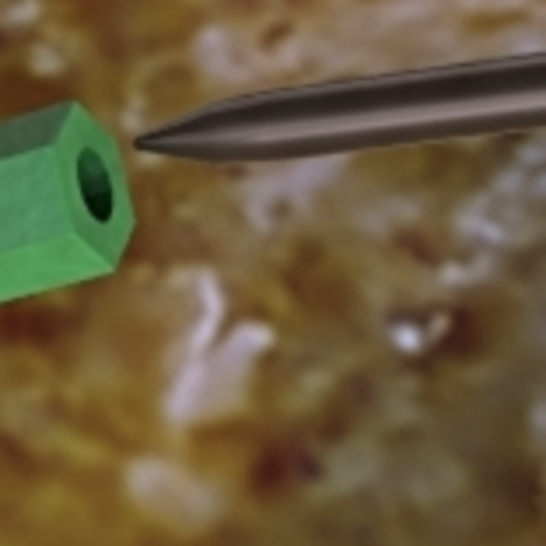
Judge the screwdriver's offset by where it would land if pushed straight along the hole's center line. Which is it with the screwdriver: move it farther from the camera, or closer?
Move it closer to the camera, 1.9 mm.
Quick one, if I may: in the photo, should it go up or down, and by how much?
Down, 2.3 mm
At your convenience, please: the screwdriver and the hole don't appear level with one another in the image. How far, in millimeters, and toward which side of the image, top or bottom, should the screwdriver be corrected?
Toward the bottom, 2.3 mm
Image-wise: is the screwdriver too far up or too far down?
Too far up
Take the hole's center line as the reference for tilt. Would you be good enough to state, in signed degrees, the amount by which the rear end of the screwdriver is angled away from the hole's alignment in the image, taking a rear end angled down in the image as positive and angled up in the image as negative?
+8°
